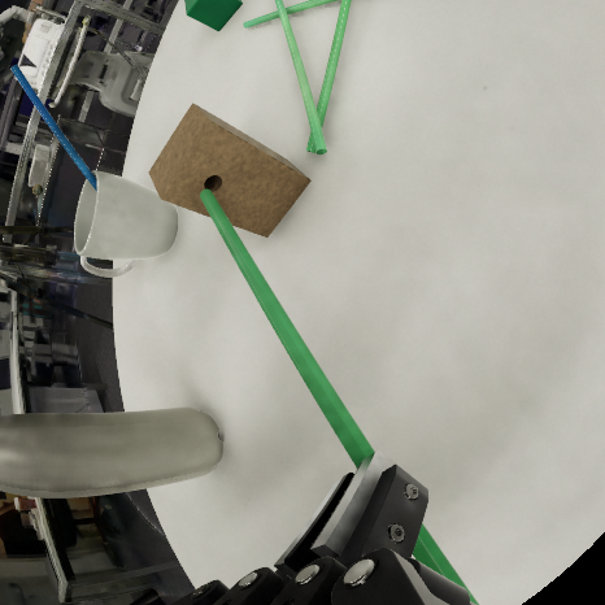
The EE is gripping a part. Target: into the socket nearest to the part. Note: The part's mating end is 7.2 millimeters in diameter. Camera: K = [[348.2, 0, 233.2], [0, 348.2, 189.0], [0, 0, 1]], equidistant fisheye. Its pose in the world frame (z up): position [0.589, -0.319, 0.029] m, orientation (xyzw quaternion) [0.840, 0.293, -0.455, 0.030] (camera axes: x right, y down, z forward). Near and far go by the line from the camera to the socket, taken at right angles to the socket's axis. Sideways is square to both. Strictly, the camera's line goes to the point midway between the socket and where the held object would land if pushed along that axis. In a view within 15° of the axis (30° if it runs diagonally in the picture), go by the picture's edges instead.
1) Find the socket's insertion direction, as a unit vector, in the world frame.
[-1.00, 0.00, 0.00]
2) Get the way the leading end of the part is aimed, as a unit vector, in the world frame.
[-1.00, 0.01, -0.06]
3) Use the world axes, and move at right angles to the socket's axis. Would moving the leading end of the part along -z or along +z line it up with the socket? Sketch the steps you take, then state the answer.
Move right ≈ 6.9 mm, along [0.00, 0.84, -0.55]
Move farther from the camera ≈ 3.8 mm, along [0.00, -0.55, -0.84]
z: 6.9 × -0.55 + 3.8 × -0.84 = -7.0 mm
Final answer: -z
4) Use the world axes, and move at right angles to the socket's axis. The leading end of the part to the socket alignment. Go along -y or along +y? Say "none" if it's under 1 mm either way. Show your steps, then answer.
Move right ≈ 6.9 mm, along [0.00, 0.84, -0.55]
Move farther from the camera ≈ 3.8 mm, along [0.00, -0.55, -0.84]
y: 6.9 × 0.84 + 3.8 × -0.55 = 3.7 mm
Final answer: +y
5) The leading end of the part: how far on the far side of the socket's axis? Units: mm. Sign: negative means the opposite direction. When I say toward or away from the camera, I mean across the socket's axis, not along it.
-3.8
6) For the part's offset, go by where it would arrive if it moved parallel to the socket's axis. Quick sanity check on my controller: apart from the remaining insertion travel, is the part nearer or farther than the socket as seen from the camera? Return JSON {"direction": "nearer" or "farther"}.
{"direction": "nearer"}
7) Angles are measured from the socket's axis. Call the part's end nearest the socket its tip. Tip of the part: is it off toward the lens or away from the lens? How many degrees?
Away from the lens, 2°
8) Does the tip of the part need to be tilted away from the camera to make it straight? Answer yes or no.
no
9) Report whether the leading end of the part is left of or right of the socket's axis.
Left
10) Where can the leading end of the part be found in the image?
(206, 194)
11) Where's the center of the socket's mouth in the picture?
(213, 183)
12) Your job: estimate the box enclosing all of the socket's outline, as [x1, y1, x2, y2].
[204, 175, 222, 191]
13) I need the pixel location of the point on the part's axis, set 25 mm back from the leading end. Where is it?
(221, 221)
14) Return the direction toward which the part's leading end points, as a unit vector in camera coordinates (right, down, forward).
[-0.37, -0.52, 0.78]
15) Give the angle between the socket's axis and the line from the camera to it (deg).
39
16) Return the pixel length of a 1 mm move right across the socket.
1.7
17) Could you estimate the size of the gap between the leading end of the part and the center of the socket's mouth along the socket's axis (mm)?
9.0
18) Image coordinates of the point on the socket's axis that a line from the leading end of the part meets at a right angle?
(219, 191)
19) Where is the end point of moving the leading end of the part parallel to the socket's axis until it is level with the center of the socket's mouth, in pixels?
(200, 186)
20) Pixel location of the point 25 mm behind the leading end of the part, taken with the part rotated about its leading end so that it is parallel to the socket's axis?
(223, 221)
